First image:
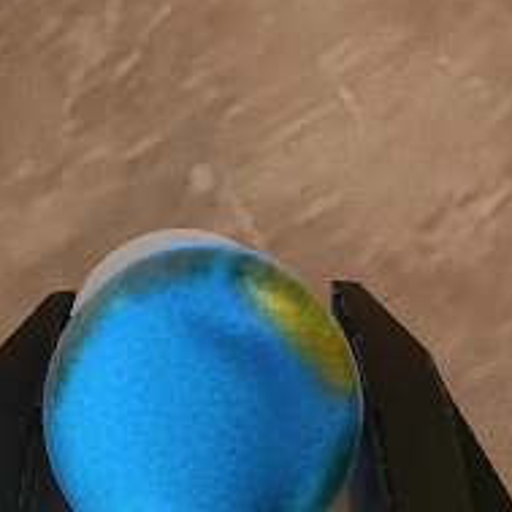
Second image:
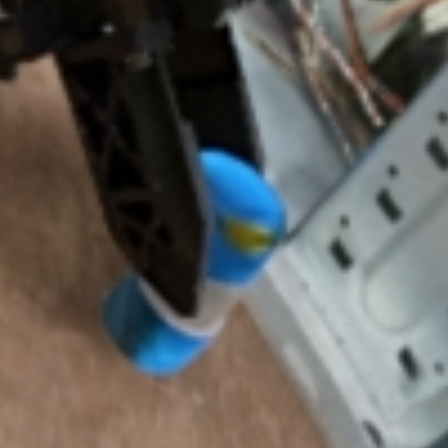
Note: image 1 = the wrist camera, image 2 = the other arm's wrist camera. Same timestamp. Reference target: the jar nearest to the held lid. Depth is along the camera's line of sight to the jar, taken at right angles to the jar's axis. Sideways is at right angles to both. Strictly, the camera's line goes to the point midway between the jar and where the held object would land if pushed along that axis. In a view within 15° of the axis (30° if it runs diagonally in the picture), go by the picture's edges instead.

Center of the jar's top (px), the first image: (174, 345)
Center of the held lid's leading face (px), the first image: (205, 382)
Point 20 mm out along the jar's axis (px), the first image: (164, 349)
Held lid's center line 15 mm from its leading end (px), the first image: (203, 407)
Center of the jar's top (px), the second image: (215, 255)
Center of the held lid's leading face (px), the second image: (207, 241)
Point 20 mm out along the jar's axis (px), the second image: (256, 211)
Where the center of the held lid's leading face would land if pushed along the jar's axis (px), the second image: (199, 250)
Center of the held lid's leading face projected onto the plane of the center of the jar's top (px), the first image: (206, 381)

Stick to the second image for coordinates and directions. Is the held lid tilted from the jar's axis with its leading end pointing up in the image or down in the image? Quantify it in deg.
Down, 7 degrees

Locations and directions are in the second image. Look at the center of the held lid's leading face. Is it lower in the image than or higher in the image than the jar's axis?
Higher

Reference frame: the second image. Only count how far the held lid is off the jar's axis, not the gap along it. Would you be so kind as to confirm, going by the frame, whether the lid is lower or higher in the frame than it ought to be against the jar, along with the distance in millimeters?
Higher, 4.3 mm

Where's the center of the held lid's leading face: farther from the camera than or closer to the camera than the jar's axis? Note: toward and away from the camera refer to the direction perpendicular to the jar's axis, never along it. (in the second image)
Closer

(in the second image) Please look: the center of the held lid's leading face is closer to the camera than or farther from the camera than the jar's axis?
Closer
